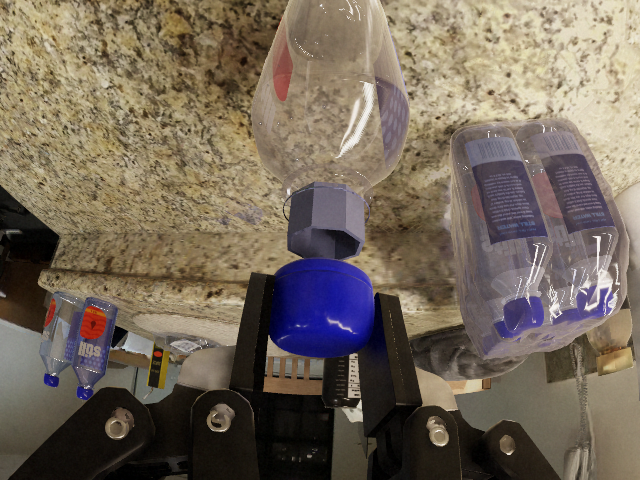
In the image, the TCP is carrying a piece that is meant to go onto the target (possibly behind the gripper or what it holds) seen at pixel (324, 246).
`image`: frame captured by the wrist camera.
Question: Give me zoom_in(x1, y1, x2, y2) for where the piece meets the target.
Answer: zoom_in(220, 190, 410, 380)
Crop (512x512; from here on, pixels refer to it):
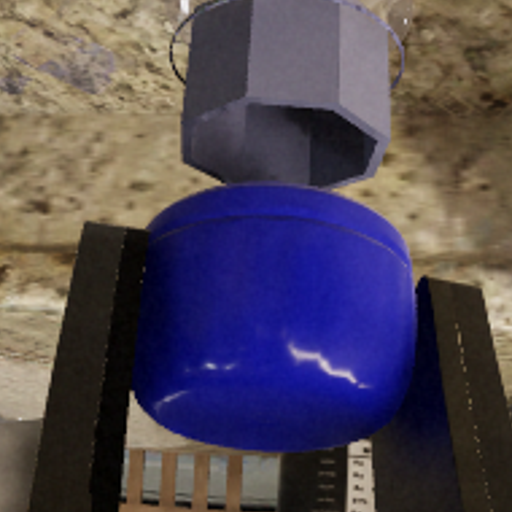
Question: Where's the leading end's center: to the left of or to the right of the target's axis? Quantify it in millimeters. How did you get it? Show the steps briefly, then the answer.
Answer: Leading end at [274, 251], target at [282, 151]
Gap along the axis ≈ 13.1 mm
Pushed straight on, it lands at [279, 151]
Its miss has a component of 2.4 px to the left
Scale that way ≈ 8.2 px/mm
Offset = 2.4 / 8.2 = 0.3 mm
So: 0.3 mm left
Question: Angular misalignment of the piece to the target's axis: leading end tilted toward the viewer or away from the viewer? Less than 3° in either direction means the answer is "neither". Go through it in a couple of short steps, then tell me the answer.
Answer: If it were straight, the piece would be seen about 69° from end-on
It's seen about 61° from end-on
Its back end leans 69 - 61 = 8° toward the viewer, so its leading end points away from the viewer
So: Away
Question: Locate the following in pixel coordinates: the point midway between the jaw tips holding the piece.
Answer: [265, 317]
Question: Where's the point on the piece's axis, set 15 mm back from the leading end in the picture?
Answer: [267, 373]
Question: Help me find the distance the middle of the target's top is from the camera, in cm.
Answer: 10.6 cm
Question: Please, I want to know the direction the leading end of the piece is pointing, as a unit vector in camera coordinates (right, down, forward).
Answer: [0.05, -0.80, 0.60]
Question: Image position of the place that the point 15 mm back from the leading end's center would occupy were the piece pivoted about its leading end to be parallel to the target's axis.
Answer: [267, 378]
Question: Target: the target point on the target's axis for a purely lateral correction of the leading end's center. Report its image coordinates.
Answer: [276, 252]
